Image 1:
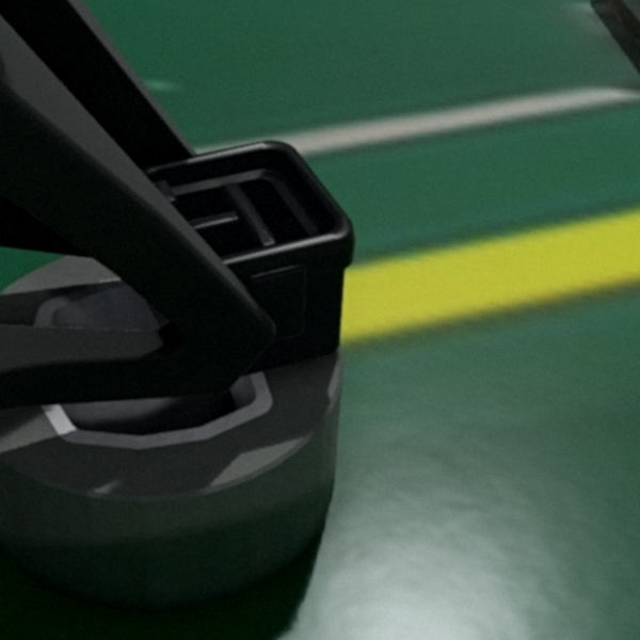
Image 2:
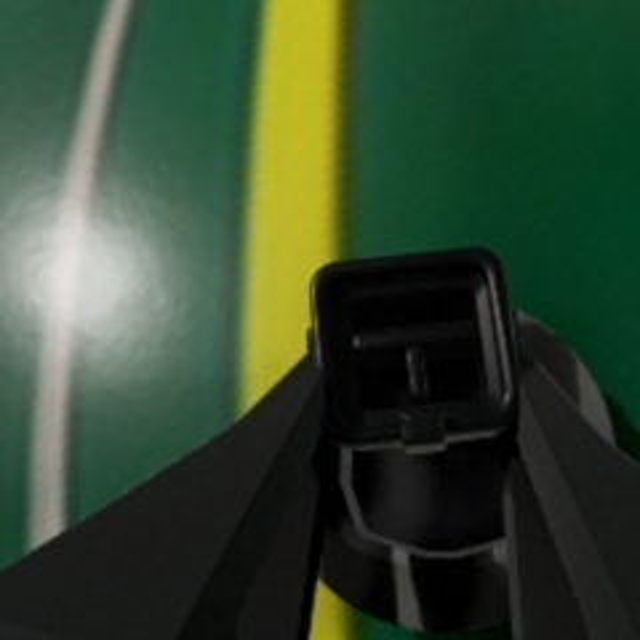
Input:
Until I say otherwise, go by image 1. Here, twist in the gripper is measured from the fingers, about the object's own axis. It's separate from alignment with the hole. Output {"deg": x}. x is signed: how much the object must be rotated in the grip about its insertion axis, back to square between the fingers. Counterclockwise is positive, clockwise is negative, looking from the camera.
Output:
{"deg": -9}
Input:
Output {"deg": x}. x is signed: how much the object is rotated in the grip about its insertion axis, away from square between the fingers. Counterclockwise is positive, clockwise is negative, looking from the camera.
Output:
{"deg": 9}
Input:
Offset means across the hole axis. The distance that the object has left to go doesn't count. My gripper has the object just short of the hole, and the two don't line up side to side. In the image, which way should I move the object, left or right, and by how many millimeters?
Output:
Left, 14 mm
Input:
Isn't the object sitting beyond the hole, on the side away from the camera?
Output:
Yes
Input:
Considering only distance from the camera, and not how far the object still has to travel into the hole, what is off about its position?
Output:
It is too far from the camera
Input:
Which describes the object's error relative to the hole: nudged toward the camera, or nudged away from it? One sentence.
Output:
It's nudged away from the camera.
